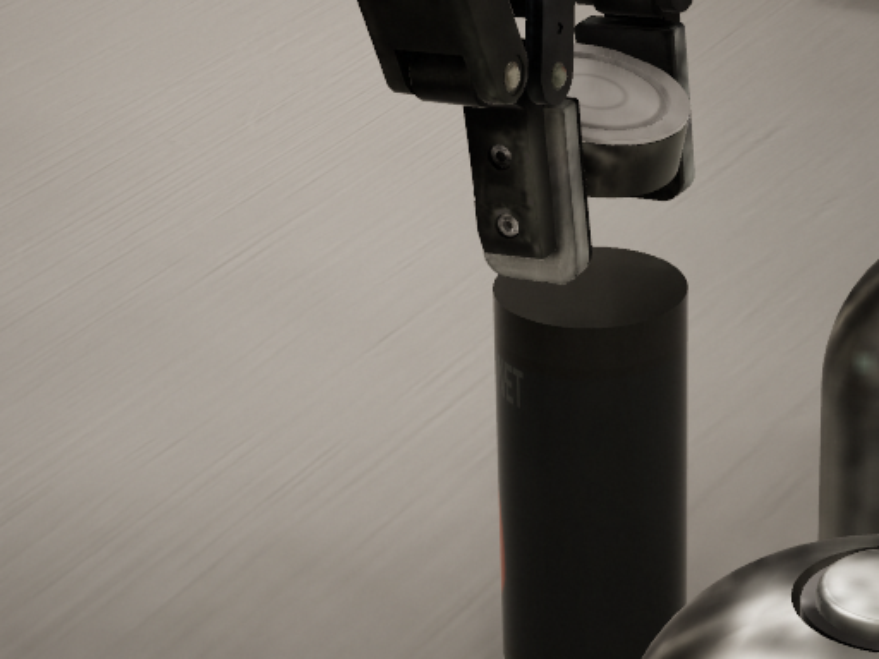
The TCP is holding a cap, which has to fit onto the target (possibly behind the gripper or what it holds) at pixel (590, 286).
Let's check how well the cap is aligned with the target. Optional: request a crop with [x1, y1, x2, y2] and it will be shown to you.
[450, 0, 850, 400]
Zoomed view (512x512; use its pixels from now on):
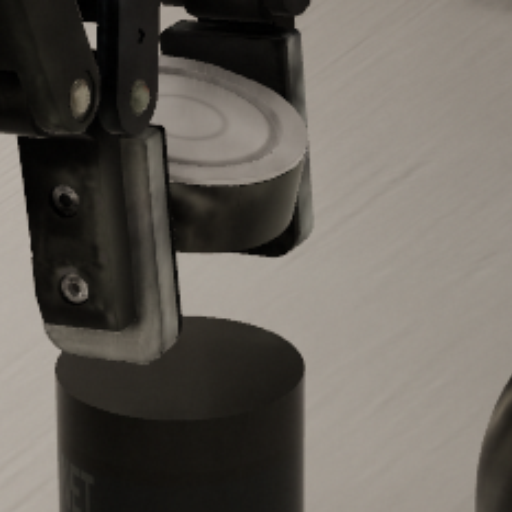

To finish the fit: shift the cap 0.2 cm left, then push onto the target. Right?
Not yet. That move goes the wrong way. Tilt the cap's upper end 11 degrees left and 6 degrees away from the camera, pivoting on its bottom. Move the cap 0.2 cm right. Then push it straight on.
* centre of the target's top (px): [179, 366]
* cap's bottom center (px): [167, 187]
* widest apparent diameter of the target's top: 249 px
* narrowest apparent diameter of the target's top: 104 px
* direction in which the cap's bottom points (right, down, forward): [-0.15, 0.84, 0.53]
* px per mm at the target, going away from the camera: 2.6
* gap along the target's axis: 3.1 cm
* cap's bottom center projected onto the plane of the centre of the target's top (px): [169, 366]
